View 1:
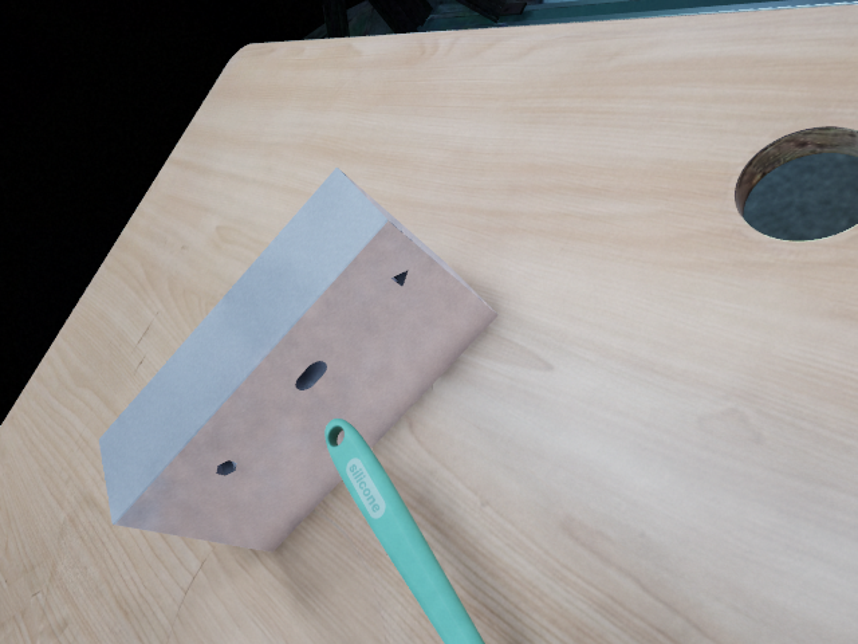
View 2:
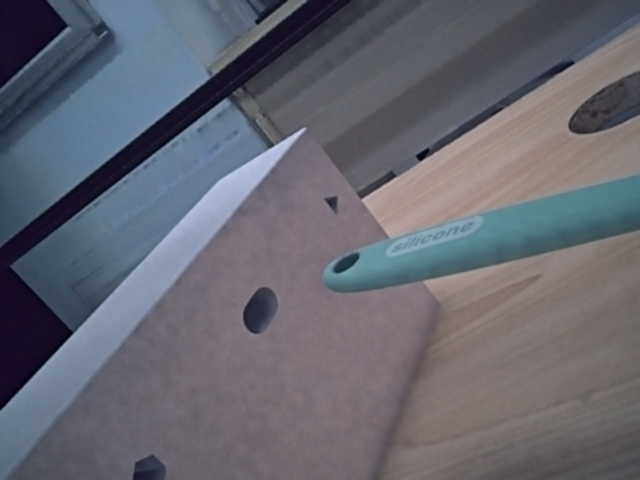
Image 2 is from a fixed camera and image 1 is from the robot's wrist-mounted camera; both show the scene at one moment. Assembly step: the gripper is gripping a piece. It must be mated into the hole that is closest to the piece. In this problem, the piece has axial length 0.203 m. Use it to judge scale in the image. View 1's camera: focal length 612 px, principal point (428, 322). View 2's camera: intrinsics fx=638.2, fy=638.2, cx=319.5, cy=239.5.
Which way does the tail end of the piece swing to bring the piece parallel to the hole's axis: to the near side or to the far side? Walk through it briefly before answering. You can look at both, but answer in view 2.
Leading end at (327, 277)
50 mm back along its center line: (517, 231)
If it were straight, that would be at (505, 208)
The difference has a component of 3.6 px to the far side
At about 2.07 px/mm, that's 3.6 / 2.07 = 1.7 mm
Its tail end leans asin(1.7 / 50) = 2° that way, so its leading end points to the near side
So: near side
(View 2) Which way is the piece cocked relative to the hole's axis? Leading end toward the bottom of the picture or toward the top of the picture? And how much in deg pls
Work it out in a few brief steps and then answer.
Leading end at (327, 277)
50 mm back along its center line: (517, 231)
If it were straight, that would be at (505, 208)
The difference has a component of 25.0 px toward the bottom of the picture
At about 5.01 px/mm, that's 25.0 / 5.01 = 5.0 mm
Its tail end leans asin(5.0 / 50) = 6° that way, so its leading end points toward the top of the picture
So: up, 6 degrees
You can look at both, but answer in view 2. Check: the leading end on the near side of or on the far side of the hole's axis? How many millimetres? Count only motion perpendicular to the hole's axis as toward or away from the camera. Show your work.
View 2: leading end at (327, 277), hole at (260, 310)
View 1: leading end at (331, 422), hole at (311, 375)
Let g be the gap along the axis, d the offset away from view 2's camera, and s the offset downward in view 2
s ≈ -1.8 mm
In view 2 it looks 18.1 mm out along the axis: 0.68 g + 0.73 d + 0.01 s = 18.1
In view 1 it looks -1.9 mm across the axis (right is positive): 1.0 d - 0.03 s = -1.9
Solving: g = 28.7 mm, d = -2.0 mm
So: near side, 2.0 mm
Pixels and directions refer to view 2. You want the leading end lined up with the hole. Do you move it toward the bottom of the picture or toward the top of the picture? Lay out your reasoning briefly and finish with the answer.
Leading end at (327, 277), hole at (260, 310)
Gap along the axis ≈ 28.5 mm
Pushed straight in, it lands at (253, 305)
Its miss has a component of 6.4 px toward the top of the picture
Scale that way ≈ 3.6 px/mm
Offset = 6.4 / 3.6 = 1.8 mm
So: down
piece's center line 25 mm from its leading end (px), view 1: (361, 472)
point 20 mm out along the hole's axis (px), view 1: (329, 407)
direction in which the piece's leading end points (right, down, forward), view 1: [-0.52, -0.61, 0.60]
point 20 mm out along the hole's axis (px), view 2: (310, 291)
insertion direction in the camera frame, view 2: [-0.70, 0.31, 0.64]
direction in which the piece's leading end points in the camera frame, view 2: [-0.76, 0.22, 0.61]
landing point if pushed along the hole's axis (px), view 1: (305, 375)
